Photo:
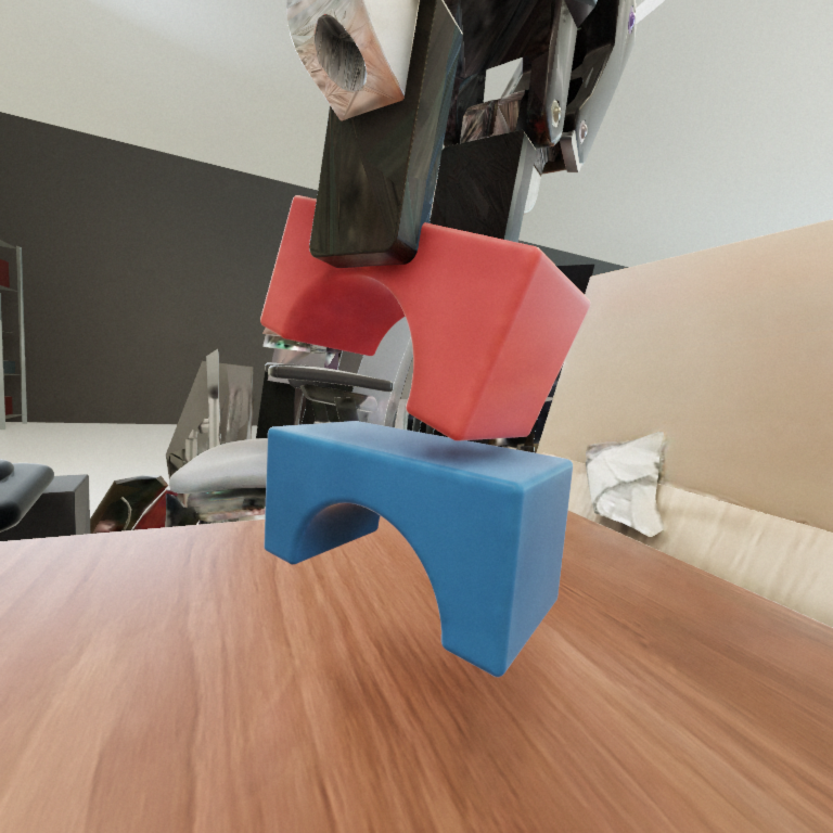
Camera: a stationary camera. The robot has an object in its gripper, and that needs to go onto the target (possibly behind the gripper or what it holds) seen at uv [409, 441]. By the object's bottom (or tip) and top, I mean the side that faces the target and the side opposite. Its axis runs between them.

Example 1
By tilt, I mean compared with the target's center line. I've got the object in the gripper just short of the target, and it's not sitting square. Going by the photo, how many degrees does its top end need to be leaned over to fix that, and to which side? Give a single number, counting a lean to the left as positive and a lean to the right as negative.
16°

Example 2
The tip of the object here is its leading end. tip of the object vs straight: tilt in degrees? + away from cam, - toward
+9°

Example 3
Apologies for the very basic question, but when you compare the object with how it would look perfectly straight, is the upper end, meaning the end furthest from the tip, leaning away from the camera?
No

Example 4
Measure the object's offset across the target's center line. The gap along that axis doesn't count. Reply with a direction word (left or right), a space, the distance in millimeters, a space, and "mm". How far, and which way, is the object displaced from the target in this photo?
left 6.2 mm

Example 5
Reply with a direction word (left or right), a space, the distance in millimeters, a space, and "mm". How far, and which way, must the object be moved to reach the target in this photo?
right 6.2 mm

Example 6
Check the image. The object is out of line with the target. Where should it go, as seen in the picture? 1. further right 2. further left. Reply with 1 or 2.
1

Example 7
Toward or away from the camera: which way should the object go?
Toward the camera
